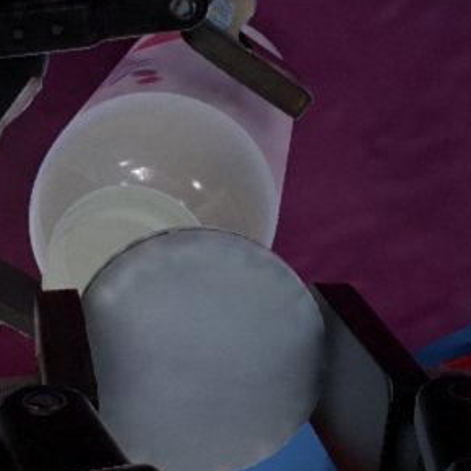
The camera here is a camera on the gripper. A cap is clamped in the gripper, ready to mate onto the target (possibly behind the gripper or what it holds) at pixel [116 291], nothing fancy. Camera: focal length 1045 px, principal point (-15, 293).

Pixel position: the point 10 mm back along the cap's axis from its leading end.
(199, 363)

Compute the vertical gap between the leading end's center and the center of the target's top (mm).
61.8

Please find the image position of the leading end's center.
(189, 341)

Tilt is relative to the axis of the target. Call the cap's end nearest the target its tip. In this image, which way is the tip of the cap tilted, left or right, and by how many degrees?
Left, 12 degrees

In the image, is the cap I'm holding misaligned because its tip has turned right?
No

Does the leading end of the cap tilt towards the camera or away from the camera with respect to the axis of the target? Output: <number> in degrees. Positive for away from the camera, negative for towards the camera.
11

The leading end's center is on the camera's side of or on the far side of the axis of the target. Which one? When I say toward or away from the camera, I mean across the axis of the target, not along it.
camera's side

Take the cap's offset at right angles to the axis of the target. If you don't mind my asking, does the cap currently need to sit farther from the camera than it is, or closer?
farther

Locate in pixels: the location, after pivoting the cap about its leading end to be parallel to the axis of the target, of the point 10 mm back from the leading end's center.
(182, 370)

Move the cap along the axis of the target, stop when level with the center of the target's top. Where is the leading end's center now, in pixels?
(220, 214)
